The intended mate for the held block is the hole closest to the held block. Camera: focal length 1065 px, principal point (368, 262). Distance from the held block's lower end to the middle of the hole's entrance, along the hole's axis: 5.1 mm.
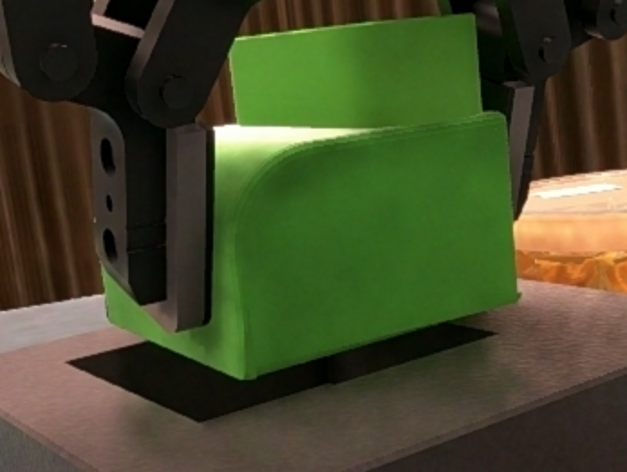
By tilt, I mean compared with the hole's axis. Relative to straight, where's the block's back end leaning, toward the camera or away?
It's leaning toward the camera.
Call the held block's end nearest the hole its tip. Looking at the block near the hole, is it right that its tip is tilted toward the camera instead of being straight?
No
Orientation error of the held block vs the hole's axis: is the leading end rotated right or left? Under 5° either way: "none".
none
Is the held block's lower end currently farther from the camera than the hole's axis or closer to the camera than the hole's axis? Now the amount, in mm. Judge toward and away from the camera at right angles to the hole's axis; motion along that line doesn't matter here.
Farther, 6.0 mm
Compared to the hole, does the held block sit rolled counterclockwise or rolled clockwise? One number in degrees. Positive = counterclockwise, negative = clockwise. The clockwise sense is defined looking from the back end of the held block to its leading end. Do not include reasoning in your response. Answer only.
-1
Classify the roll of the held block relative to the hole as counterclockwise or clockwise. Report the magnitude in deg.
Clockwise, 1°
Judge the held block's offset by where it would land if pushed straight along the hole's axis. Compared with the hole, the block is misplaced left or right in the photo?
Right
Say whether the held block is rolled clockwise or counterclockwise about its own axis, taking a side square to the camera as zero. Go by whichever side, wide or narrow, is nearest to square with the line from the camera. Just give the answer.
Counterclockwise
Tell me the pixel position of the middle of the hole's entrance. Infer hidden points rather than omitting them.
(273, 348)
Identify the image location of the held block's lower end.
(306, 312)
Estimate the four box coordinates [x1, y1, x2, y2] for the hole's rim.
[62, 297, 500, 425]
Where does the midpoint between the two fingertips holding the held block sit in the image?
(329, 265)
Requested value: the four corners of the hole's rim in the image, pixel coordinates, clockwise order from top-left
(62, 362), (319, 297), (500, 333), (204, 425)
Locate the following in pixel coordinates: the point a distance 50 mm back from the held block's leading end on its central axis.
(279, 67)
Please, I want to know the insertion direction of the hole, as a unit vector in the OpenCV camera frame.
[0.11, 0.98, 0.18]
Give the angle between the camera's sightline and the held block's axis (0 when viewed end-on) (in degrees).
76°
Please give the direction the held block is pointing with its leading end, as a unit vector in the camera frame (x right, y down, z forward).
[0.09, 0.97, 0.20]
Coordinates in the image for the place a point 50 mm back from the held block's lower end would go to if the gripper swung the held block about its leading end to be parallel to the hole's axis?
(277, 68)
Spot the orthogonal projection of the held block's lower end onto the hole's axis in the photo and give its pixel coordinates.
(270, 323)
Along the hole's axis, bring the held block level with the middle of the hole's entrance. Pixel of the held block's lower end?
(309, 336)
